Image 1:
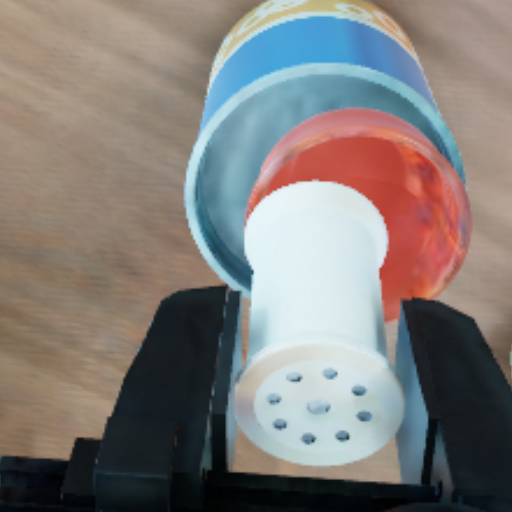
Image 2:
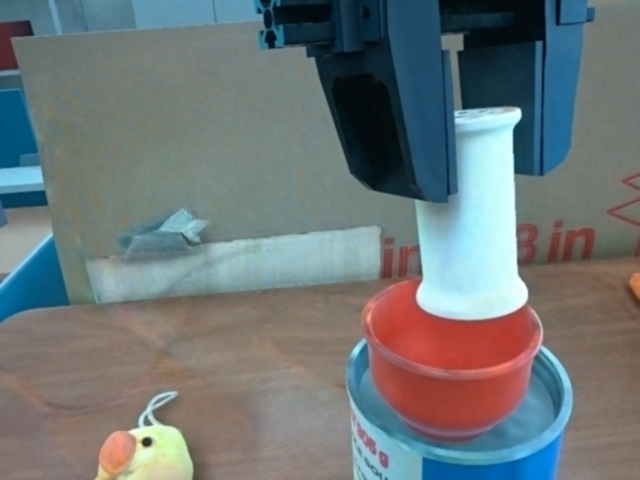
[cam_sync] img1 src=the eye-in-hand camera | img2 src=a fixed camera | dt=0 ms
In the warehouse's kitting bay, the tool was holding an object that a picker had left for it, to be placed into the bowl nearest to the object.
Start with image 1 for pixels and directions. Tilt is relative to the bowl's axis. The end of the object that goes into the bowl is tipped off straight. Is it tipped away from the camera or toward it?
toward
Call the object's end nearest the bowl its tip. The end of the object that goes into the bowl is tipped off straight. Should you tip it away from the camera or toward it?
away
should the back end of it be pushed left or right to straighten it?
right
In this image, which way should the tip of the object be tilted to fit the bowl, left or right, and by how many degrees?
Left, 2 degrees
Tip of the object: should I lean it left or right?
Left.
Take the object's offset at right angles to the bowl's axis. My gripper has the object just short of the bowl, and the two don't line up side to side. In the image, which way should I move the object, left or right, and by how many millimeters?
Right, 8.7 mm
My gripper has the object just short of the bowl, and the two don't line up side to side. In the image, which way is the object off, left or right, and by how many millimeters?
Left, 8.7 mm
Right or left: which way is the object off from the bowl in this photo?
It's off to the left.
